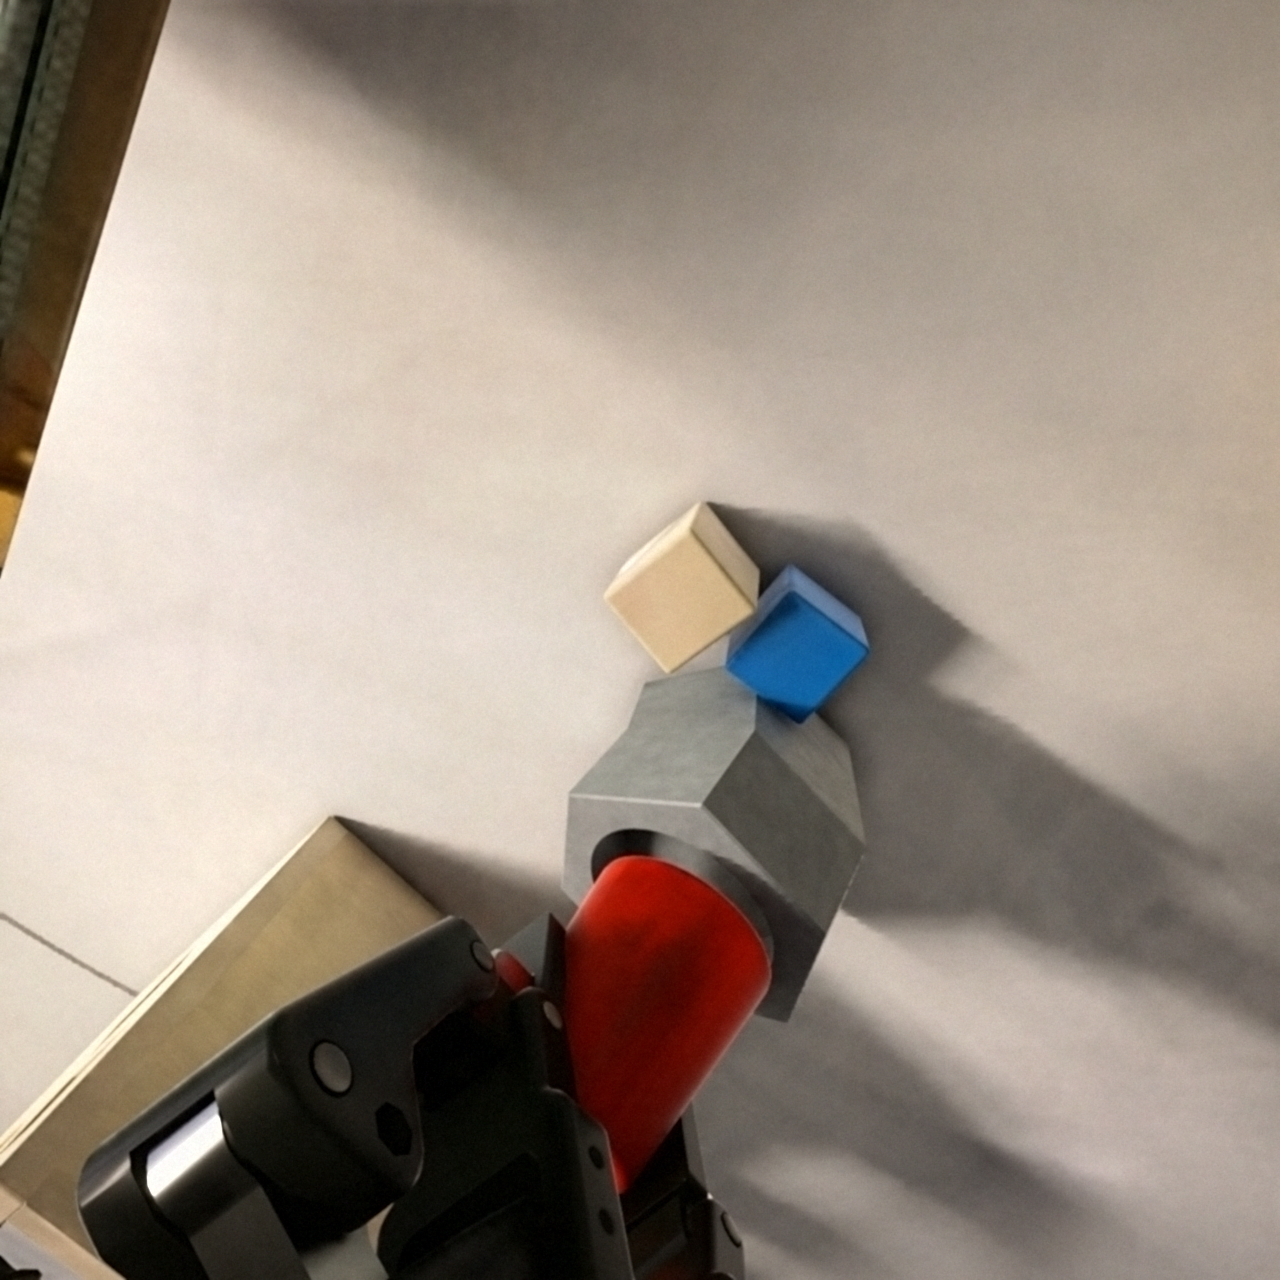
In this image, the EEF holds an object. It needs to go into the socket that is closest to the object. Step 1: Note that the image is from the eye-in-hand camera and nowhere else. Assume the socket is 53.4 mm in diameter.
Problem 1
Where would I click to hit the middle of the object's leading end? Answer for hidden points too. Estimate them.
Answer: x=684, y=927

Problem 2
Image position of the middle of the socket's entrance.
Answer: x=677, y=909

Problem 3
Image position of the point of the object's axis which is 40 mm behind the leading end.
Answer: x=588, y=1070

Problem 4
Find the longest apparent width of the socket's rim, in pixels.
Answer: 212 px

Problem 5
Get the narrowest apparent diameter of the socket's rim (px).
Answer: 115 px

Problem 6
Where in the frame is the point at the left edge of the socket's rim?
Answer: x=593, y=849

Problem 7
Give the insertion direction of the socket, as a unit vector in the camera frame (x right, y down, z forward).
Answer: [0.51, -0.49, 0.71]

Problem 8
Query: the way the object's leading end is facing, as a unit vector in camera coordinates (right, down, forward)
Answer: [0.54, -0.51, 0.67]

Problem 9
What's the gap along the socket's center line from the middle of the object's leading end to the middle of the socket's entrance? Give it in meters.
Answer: 0.0084 m

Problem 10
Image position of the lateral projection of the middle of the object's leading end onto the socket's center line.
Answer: x=661, y=934

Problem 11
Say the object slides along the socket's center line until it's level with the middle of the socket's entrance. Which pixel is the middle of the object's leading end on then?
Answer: x=699, y=902

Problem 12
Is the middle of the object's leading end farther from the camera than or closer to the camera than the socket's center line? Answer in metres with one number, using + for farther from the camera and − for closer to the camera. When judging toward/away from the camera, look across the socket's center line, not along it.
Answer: -0.0087

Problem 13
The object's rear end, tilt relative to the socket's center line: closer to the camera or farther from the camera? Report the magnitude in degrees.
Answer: Farther, 3°

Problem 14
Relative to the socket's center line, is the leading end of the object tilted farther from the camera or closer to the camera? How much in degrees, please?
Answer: Closer, 3°
